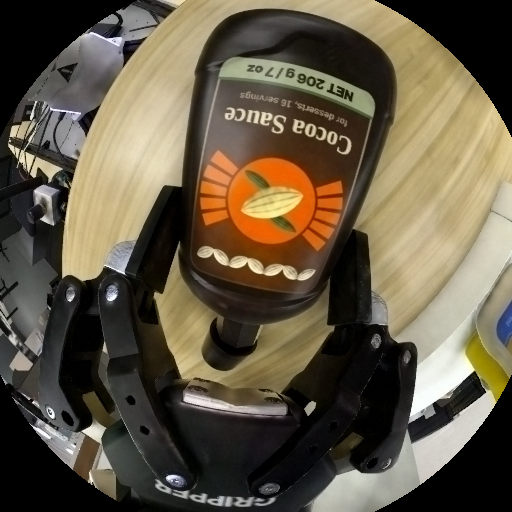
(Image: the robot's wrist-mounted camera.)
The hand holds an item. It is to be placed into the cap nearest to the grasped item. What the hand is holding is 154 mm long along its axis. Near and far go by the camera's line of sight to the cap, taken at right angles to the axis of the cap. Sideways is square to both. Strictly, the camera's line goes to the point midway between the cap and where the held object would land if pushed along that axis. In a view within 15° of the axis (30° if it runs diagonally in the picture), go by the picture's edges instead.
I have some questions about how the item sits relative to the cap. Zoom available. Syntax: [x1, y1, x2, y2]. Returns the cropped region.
[150, 160, 370, 380]
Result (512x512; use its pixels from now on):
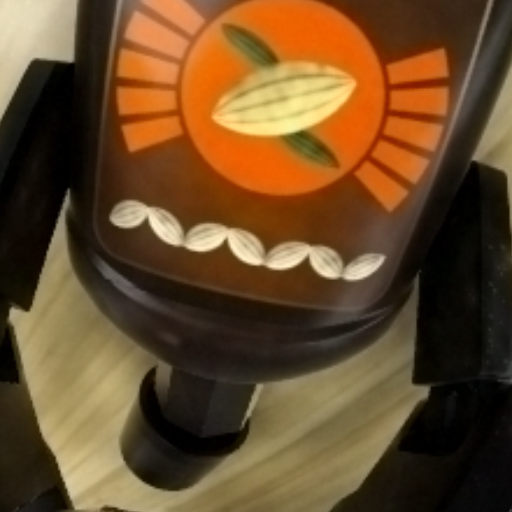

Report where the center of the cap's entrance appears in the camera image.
[197, 405]

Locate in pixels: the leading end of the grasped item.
[205, 396]

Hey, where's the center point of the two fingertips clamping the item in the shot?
[275, 103]

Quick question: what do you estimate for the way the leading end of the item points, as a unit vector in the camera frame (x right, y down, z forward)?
[-0.21, 0.86, 0.46]

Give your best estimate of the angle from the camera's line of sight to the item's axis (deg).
40°

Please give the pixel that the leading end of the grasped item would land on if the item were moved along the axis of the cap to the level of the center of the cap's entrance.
[198, 405]

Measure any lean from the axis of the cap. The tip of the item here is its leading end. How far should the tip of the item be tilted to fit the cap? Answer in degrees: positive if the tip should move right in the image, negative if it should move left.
-14°
